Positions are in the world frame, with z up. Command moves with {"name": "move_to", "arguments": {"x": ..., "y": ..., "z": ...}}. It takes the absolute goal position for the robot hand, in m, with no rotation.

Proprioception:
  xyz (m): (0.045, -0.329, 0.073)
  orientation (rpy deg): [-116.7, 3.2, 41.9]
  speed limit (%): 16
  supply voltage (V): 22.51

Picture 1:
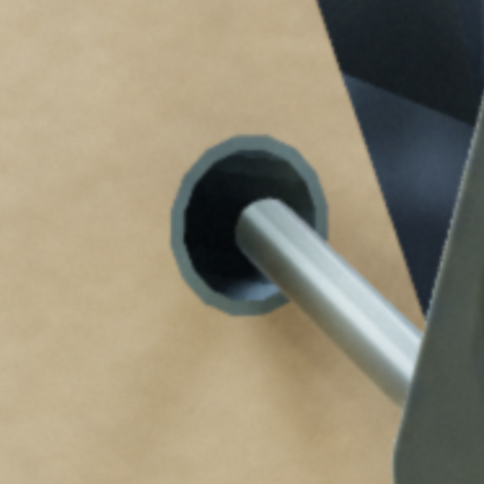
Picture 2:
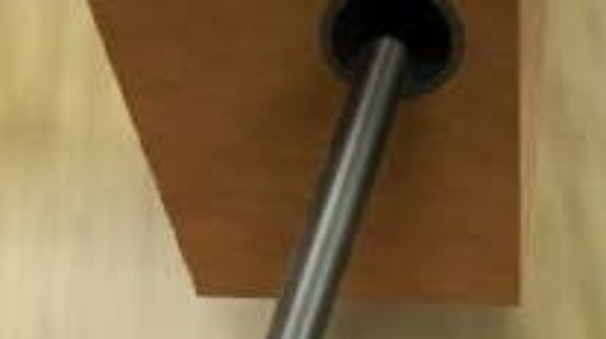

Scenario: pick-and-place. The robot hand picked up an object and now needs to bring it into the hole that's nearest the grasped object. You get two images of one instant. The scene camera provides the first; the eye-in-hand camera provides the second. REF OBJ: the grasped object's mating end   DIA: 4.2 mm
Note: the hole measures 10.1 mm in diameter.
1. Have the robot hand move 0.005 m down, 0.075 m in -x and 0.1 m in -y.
{"name": "move_to", "arguments": {"x": -0.030, "y": -0.429, "z": 0.068}}
